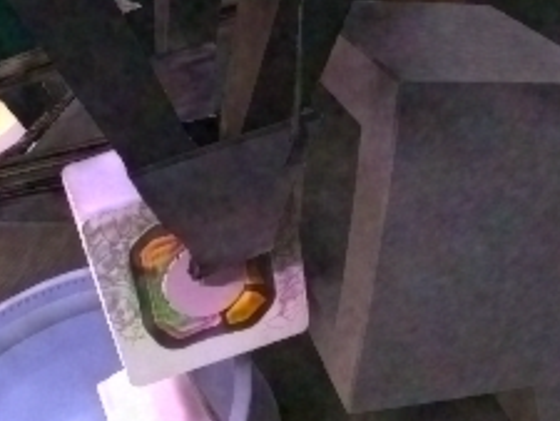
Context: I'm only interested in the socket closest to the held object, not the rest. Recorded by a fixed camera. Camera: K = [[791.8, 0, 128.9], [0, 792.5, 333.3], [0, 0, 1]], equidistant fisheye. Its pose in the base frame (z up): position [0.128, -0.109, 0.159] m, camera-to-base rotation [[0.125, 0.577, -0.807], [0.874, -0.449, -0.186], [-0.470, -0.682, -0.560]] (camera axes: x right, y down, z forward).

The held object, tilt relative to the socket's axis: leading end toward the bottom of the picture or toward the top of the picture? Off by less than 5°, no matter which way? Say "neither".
Up
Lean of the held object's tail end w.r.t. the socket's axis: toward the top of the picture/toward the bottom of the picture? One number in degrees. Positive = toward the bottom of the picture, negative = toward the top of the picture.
+13
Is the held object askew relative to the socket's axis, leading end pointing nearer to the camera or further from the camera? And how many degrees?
Nearer, 1°
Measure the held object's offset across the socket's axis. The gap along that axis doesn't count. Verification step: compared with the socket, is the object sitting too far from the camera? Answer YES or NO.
YES
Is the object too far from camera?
Yes
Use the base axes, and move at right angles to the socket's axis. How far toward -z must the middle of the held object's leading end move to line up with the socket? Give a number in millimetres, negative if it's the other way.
-6.6
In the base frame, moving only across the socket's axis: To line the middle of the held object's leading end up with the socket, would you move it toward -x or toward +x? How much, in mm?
+x, 8.0 mm
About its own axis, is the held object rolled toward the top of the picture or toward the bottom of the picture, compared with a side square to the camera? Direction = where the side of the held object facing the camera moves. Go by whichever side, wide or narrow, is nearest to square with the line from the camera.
Down
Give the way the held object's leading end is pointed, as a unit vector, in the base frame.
[-0.09, 0.96, -0.25]
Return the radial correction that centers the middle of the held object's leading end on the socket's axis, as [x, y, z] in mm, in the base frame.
[8.0, 3.2, 6.6]
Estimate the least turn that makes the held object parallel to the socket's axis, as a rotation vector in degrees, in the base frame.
[-11, -2, -5]
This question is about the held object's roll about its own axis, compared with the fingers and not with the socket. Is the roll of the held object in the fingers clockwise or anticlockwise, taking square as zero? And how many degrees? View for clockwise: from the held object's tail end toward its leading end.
Anticlockwise, 4°
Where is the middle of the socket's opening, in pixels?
[325, 203]
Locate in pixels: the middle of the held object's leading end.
[278, 220]
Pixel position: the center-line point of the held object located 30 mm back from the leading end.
[131, 268]
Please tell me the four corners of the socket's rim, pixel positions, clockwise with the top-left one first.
[311, 73], [362, 126], [334, 334], [295, 261]
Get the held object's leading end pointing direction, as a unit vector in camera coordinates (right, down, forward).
[0.95, -0.32, 0.03]
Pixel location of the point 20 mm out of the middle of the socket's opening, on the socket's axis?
[218, 211]
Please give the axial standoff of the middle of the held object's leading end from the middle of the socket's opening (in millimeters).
6.1 mm
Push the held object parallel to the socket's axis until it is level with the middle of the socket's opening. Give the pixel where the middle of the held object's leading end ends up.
[308, 218]
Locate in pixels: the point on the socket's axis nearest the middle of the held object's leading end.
[293, 205]
